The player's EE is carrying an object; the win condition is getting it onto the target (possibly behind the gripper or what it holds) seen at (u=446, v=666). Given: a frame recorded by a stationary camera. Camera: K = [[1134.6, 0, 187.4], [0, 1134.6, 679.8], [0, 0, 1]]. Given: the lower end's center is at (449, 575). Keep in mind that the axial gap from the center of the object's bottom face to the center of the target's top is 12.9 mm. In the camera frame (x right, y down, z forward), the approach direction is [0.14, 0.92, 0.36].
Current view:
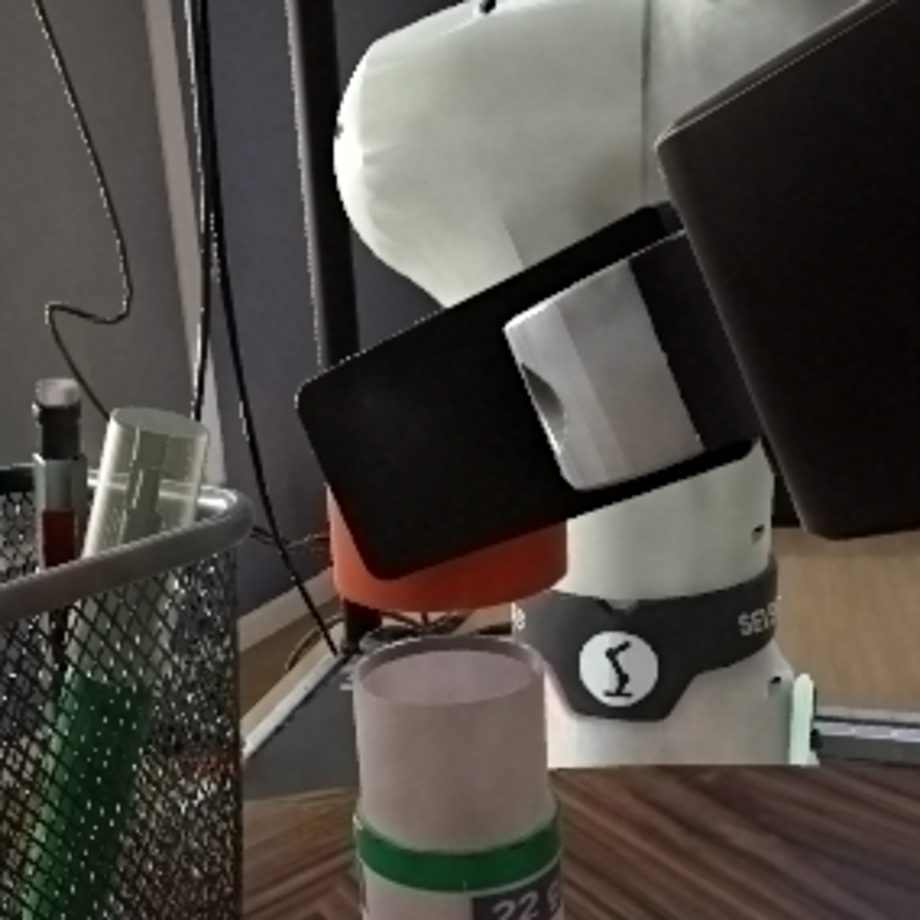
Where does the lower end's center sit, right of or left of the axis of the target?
Right
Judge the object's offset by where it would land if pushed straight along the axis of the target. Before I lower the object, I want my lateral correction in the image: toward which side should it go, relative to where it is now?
The left.
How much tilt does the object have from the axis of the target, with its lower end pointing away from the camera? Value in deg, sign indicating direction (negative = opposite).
-0.1
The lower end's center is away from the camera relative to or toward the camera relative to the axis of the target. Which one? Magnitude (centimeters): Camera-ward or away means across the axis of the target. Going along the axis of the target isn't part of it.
Toward, 0.4 cm
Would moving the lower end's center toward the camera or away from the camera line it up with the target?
Away
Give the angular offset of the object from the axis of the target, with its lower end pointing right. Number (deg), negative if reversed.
0.1
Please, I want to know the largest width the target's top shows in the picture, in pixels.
193 px
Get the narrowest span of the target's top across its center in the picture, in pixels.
70 px
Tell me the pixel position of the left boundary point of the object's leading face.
(335, 584)
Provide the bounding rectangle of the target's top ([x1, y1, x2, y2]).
[351, 633, 544, 704]
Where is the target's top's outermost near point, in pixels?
(447, 704)
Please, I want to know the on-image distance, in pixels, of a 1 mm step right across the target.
8.3
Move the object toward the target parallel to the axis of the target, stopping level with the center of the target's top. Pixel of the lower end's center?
(455, 679)
